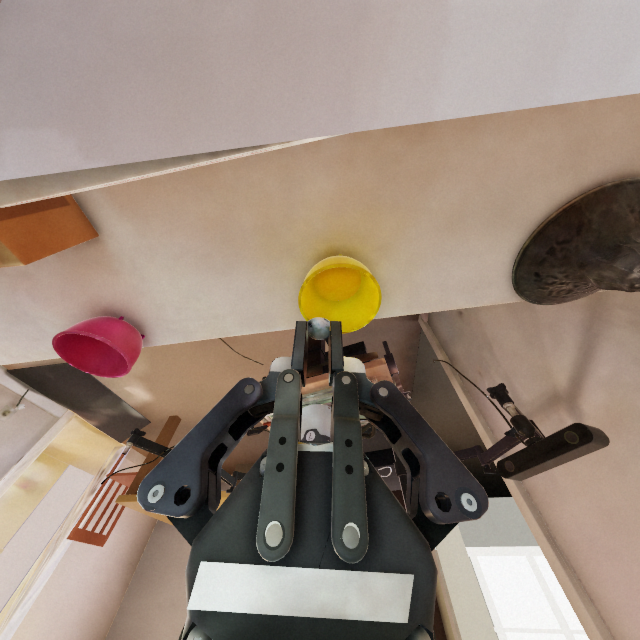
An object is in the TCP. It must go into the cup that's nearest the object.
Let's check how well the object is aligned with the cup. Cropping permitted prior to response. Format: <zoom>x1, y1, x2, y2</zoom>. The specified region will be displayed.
<zoom>230, 200, 420, 390</zoom>
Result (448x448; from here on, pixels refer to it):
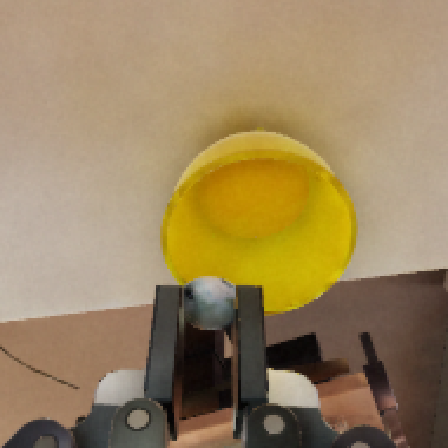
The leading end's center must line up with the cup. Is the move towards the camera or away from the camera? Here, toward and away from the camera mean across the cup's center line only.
towards
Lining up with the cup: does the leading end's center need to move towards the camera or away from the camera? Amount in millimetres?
towards, 9.8 mm
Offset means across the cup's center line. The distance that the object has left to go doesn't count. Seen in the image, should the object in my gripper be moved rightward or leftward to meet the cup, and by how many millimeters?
Rightward, 14.7 mm
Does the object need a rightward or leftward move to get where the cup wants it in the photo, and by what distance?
Rightward, 14.7 mm
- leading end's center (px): (210, 295)
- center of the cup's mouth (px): (258, 243)
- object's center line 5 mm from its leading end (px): (210, 307)
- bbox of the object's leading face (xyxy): [180, 273, 240, 316]
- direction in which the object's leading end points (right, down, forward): [0.02, -0.67, 0.74]
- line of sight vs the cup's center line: 34 deg
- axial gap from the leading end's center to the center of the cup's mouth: 12.0 mm
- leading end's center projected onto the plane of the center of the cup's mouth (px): (211, 271)
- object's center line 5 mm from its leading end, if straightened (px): (210, 307)
